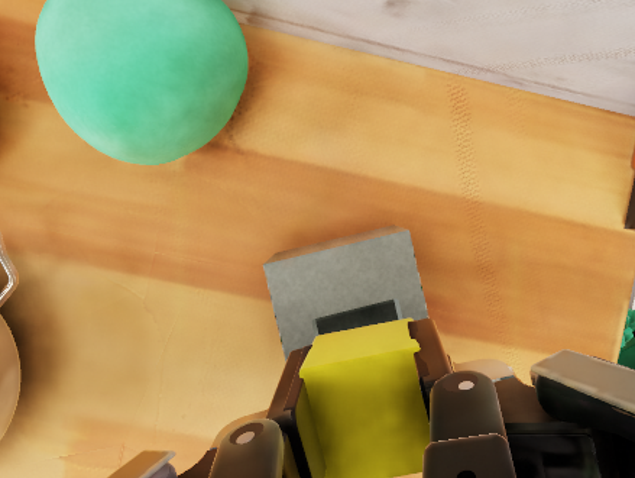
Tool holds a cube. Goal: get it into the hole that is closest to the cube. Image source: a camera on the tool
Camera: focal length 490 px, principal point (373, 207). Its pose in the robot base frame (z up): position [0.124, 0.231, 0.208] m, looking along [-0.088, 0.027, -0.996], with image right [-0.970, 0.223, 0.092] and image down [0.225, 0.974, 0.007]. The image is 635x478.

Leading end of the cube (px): (373, 374)
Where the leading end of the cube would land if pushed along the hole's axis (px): (366, 349)
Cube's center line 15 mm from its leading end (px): (372, 395)

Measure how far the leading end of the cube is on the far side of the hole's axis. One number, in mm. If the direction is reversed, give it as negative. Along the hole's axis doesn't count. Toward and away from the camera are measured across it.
-0.8

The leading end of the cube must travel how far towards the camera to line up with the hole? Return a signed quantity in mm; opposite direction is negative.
-0.8

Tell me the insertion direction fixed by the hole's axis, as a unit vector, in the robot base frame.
[0.00, 0.00, -1.00]
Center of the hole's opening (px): (364, 351)
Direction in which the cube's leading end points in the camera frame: [0.02, -0.02, 1.00]

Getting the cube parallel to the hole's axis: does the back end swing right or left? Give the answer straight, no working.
Right

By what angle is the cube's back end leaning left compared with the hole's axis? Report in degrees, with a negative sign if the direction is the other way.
+6

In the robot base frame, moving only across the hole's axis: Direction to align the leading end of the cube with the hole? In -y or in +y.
+y

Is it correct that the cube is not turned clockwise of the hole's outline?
No
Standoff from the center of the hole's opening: 25.4 mm
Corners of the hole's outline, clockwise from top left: (311, 319), (398, 297), (417, 383), (331, 406)

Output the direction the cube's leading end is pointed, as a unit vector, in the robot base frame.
[-0.11, 0.01, -0.99]
